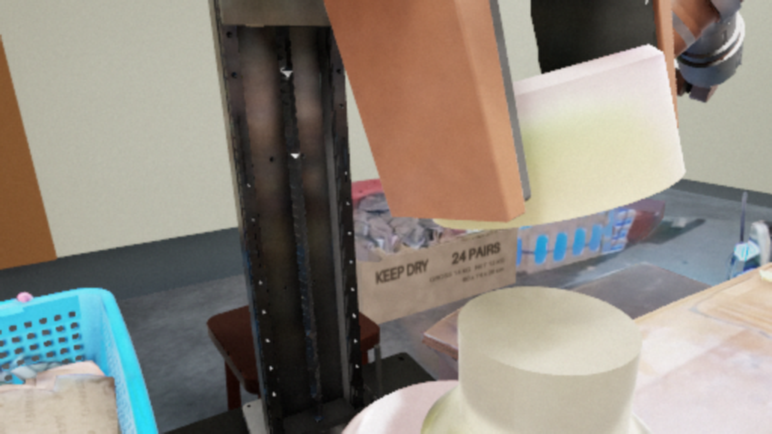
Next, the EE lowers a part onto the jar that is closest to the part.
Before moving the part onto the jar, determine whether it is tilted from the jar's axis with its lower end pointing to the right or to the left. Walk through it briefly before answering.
Lower end at [546, 191]
20 mm back along its center line: [526, 94]
If it were straight, that would be at [553, 90]
The difference has a component of 26.9 px to the left
At about 5.35 px/mm, that's 26.9 / 5.35 = 5.0 mm
Its top leans asin(5.0 / 20) = 14° that way, so its lower end points to the right
Answer: right

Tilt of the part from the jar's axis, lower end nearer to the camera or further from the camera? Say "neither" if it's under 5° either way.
neither

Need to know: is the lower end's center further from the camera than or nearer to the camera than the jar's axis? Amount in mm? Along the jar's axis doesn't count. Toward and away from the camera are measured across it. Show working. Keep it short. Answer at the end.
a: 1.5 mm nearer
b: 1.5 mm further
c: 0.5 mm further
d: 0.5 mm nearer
Lower end at [546, 191], jar at [545, 323]
Gap along the axis ≈ 29.6 mm
Pushed straight on, it lands at [538, 319]
Its miss has a component of 3.3 px further from the camera
Scale that way ≈ 2.18 px/mm
Offset = 3.3 / 2.18 = 1.5 mm
Answer: b
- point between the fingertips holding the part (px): [545, 163]
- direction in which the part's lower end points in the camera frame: [0.27, 0.94, 0.19]
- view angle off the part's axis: 77°
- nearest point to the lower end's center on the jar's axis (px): [555, 193]
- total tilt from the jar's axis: 15°
